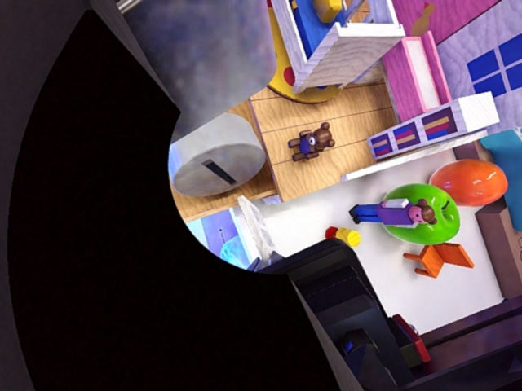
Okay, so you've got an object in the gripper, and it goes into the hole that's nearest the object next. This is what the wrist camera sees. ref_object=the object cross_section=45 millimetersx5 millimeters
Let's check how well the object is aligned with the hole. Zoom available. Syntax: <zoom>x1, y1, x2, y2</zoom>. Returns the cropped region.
<zoom>180, 160, 310, 290</zoom>
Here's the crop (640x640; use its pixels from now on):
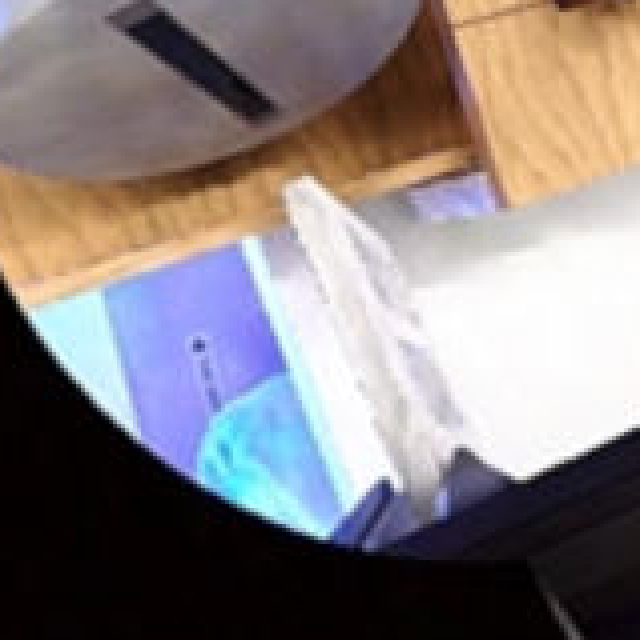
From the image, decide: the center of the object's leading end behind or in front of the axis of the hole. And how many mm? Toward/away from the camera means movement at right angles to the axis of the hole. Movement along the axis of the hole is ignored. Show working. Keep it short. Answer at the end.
Leading end at (339,219), hole at (210,74)
Gap along the axis ≈ 25.5 mm
Pushed straight in, it lands at (286,93)
Its miss has a component of 44.7 px away from the viewer
Scale that way ≈ 2.55 px/mm
Offset = 44.7 / 2.55 = 17.5 mm
Answer: Behind, 17.5 mm
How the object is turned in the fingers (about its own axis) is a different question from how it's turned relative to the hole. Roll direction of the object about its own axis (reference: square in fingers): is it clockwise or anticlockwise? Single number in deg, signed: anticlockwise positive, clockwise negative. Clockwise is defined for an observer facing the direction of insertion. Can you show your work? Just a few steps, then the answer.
Across its leading end, its midline runs from (326,226) to (352,212)
Square in the fingers, that would run from (327,226) to (352,212)
So it's rolled about 0°
Answer: 0
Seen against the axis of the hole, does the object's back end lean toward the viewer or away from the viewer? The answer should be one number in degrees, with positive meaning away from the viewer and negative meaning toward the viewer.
-6
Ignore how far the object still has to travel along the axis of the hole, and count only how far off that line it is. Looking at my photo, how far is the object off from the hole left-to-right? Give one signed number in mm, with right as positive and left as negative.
+10.5 mm
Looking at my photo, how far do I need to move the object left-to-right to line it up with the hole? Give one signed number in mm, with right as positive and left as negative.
-10.5 mm
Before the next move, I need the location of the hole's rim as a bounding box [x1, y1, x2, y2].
[123, 10, 275, 120]
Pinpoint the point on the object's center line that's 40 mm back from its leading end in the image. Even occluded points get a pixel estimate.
(436,439)
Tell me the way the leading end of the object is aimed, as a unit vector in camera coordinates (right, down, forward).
[-0.40, -0.83, 0.38]
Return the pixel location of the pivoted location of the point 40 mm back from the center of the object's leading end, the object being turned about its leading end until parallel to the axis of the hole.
(433,442)
